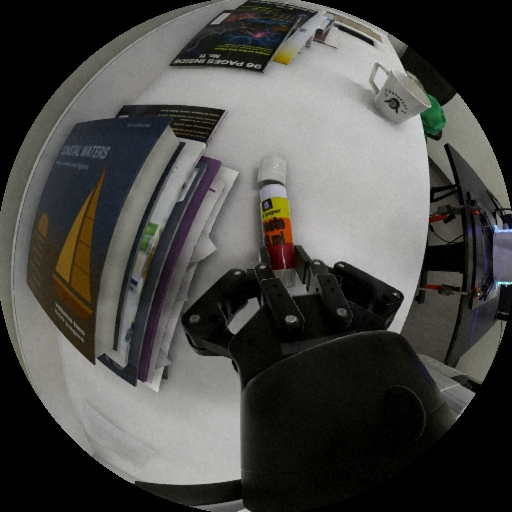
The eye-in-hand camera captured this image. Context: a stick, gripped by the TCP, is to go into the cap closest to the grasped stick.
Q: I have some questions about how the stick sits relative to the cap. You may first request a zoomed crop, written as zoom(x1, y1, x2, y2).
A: zoom(180, 140, 340, 300)
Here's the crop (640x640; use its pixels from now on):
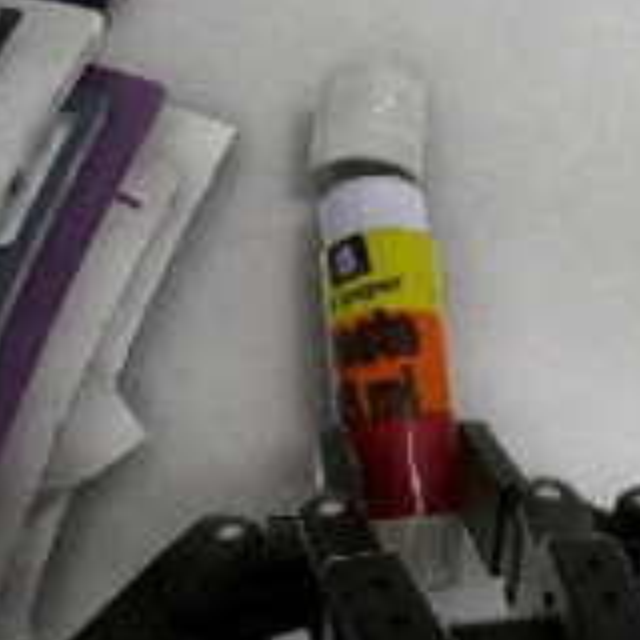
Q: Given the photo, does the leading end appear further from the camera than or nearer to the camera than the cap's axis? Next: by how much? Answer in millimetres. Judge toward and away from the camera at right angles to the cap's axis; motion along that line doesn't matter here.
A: Can't tell exactly from this view: probably between 4 mm nearer and 8 mm further. I'd look again from closer, or from another side.
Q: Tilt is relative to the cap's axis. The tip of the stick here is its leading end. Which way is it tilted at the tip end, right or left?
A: left
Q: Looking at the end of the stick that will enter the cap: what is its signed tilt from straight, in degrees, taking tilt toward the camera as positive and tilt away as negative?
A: -3°
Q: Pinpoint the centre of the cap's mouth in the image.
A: [364, 180]
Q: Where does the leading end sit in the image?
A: [370, 194]
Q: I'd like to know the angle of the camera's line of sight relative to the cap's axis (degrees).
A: 66 deg
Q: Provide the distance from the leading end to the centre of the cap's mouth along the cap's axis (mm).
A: 4 mm
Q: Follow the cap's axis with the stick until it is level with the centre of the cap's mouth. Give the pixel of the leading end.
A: [371, 181]
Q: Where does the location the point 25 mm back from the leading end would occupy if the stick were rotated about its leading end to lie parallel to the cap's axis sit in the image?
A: [363, 284]
